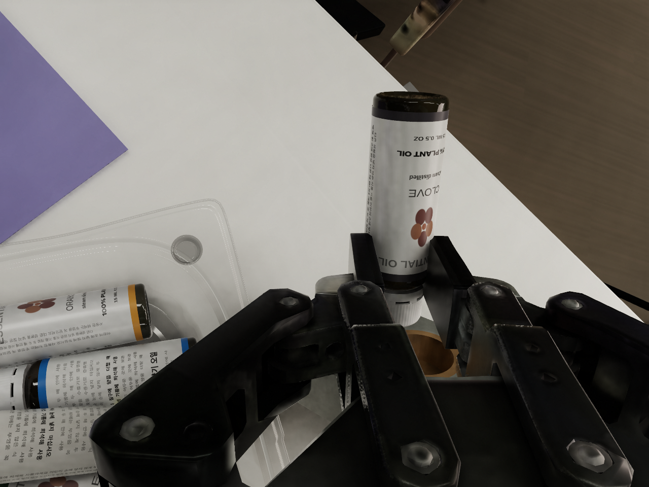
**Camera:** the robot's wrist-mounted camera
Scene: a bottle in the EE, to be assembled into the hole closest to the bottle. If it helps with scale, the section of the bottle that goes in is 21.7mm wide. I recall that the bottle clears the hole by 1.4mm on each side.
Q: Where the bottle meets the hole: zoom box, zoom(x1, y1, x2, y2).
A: zoom(220, 100, 540, 420)
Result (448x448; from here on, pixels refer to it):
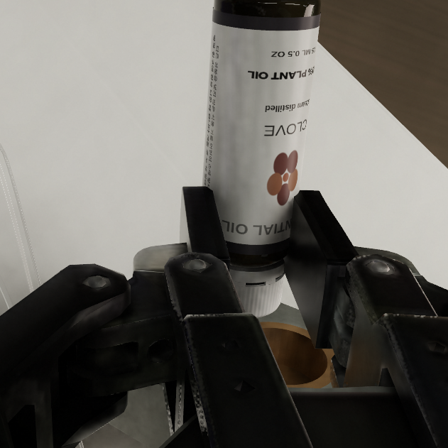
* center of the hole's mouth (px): [279, 354]
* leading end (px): [240, 298]
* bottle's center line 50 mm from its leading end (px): [256, 116]
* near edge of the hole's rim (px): [277, 383]
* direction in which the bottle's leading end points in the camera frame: [-0.02, 0.92, 0.39]
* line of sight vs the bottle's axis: 59°
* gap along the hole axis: 11.3 mm
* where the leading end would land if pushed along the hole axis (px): [236, 333]

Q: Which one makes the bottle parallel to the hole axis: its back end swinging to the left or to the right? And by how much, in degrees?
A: right, 1°

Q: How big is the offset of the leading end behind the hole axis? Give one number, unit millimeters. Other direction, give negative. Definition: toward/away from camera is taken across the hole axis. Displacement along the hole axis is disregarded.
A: 6.4

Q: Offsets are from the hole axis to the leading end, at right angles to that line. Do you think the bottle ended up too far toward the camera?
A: No
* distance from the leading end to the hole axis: 13.6 mm
